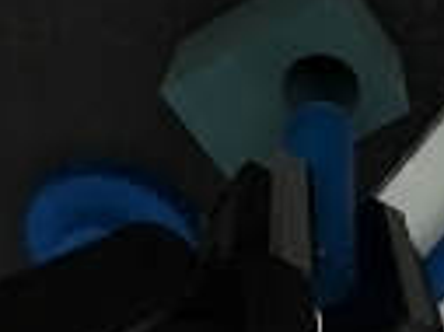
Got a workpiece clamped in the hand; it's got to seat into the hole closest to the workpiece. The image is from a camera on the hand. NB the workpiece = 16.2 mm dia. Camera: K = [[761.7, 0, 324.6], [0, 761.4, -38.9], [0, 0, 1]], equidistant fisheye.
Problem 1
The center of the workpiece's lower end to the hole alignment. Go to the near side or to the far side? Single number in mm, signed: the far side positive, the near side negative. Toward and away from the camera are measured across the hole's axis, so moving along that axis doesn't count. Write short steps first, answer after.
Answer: Leading end at (318, 127), hole at (320, 90)
Gap along the axis ≈ 11.8 mm
Pushed straight in, it lands at (319, 104)
Its miss has a component of 14.1 px to the far side
Scale that way ≈ 3.55 px/mm
Offset = 14.1 / 3.55 = 4.0 mm
=> -4.0

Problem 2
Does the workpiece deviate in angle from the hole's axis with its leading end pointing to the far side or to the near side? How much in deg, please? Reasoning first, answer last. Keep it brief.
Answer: Leading end at (318, 127)
20 mm back along its center line: (316, 182)
If it were straight, that would be at (317, 174)
The difference has a component of 8.1 px to the far side
At about 3.86 px/mm, that's 8.1 / 3.86 = 2.1 mm
Its back end leans asin(2.1 / 20) = 6° that way, so its leading end points to the near side
=> 6 deg to the near side
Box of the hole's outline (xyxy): [280, 54, 360, 124]
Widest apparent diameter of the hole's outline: 80 px
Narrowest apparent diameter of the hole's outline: 70 px
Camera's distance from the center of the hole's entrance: 18.9 cm
